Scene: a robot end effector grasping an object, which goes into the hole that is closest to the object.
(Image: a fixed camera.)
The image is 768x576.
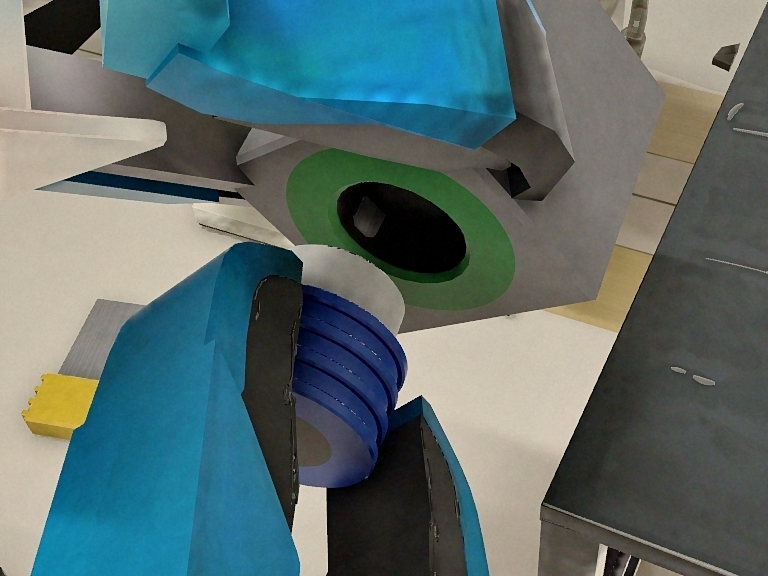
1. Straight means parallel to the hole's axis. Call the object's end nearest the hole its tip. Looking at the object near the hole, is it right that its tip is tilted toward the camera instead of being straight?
No

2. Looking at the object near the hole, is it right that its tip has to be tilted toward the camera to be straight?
Yes

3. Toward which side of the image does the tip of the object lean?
Left

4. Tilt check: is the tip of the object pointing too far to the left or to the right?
left

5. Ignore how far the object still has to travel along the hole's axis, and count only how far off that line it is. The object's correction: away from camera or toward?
Away from the camera.

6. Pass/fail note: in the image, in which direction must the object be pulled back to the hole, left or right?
Right
